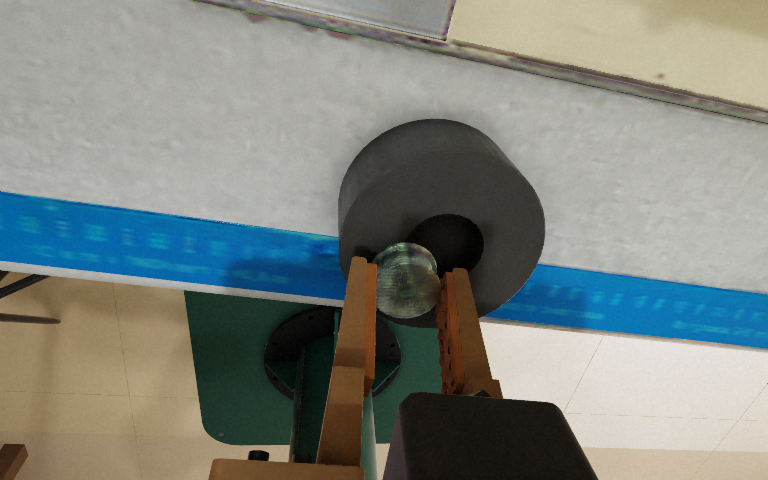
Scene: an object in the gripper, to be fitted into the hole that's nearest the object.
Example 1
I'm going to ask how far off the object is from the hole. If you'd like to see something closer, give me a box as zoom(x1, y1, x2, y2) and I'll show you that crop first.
zoom(310, 180, 550, 420)
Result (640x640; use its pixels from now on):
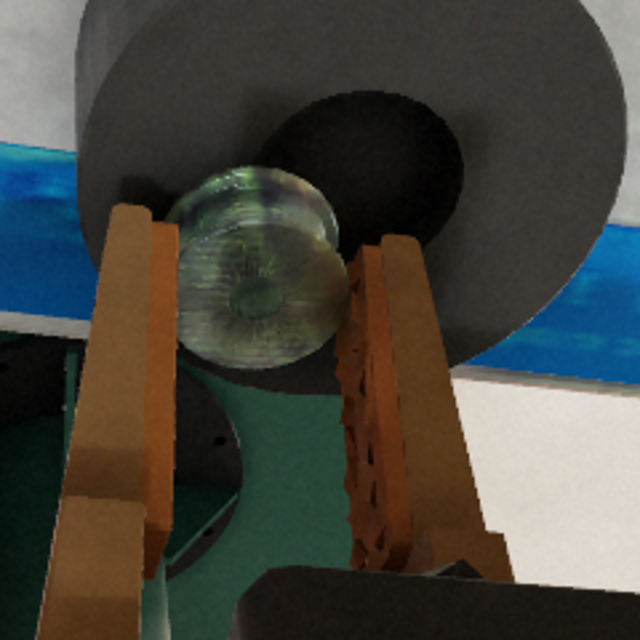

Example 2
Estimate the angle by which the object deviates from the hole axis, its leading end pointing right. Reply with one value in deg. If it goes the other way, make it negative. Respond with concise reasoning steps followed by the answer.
Leading end at [249, 240]
10 mm back along its center line: [256, 294]
If it were straight, that would be at [260, 292]
The difference has a component of 5.4 px left
At about 9.17 px/mm, that's 5.4 / 9.17 = 0.6 mm
Its tail end leans asin(0.6 / 10) = 3° that way, so its leading end points right
Answer: 3

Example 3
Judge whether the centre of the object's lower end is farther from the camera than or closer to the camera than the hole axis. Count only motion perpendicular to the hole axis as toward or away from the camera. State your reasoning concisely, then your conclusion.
Leading end at [249, 240], hole at [355, 187]
Gap along the axis ≈ 1.5 mm
Pushed straight in, it lands at [247, 232]
Its miss has a component of 13.8 px farther from the camera
Scale that way ≈ 7.11 px/mm
Offset = 13.8 / 7.11 = 1.9 mm
Answer: farther
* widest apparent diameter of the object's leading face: 178 px
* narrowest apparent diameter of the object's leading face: 142 px
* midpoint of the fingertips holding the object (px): [255, 263]
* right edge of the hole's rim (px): [462, 156]
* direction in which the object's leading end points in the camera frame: [-0.04, -0.54, 0.84]
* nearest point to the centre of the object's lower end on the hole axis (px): [358, 194]
